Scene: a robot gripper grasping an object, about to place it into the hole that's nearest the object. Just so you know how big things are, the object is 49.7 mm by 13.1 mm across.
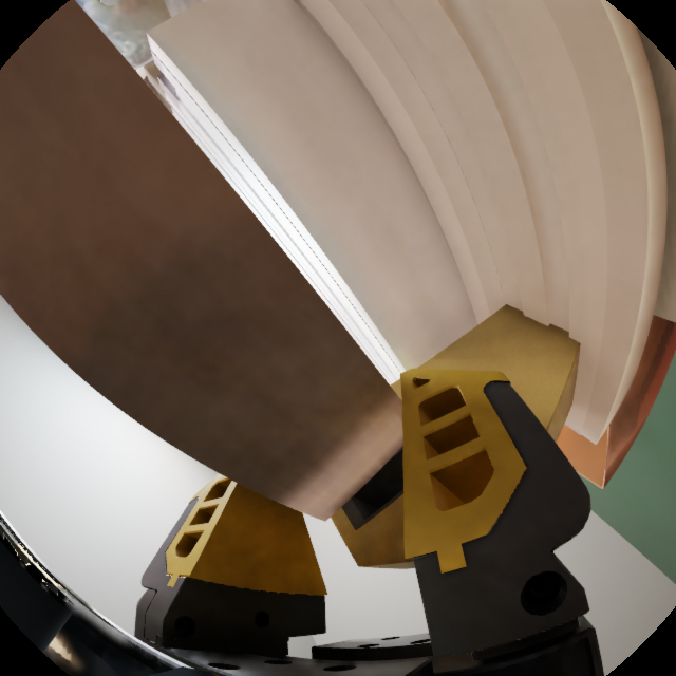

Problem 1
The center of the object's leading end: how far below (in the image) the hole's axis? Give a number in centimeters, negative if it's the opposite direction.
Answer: +0.1

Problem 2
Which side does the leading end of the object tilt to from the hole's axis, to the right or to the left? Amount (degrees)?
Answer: right, 1 degree

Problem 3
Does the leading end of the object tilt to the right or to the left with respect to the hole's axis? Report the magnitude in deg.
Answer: right, 1 degree

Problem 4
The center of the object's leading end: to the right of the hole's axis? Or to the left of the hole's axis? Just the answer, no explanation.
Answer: left

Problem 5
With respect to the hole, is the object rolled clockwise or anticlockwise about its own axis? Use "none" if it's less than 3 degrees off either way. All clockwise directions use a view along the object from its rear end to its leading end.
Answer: anticlockwise

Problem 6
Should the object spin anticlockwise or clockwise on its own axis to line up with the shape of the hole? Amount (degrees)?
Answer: clockwise, 6 degrees

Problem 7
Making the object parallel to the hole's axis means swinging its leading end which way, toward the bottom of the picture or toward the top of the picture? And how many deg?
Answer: up, 2 degrees

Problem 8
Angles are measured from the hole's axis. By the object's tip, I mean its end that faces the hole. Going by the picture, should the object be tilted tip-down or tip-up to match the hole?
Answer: tip-up

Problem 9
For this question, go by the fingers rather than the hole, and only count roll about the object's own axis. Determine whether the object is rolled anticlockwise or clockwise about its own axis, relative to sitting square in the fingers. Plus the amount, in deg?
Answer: anticlockwise, 30 degrees

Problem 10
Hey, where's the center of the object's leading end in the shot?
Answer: (364, 465)

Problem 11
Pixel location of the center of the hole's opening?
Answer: (405, 466)

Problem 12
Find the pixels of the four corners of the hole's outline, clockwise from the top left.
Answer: (348, 494), (441, 412), (464, 432), (364, 520)

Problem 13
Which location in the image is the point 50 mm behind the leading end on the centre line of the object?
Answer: (272, 394)

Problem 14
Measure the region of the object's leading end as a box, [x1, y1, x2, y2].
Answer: [310, 409, 421, 522]

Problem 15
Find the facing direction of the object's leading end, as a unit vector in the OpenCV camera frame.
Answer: [0.54, 0.65, 0.54]

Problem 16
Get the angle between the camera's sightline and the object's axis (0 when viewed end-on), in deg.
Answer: 36 degrees

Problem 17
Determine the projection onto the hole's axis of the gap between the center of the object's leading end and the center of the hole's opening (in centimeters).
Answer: 1.3 cm

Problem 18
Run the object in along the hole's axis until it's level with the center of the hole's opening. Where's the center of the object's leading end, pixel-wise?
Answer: (379, 476)
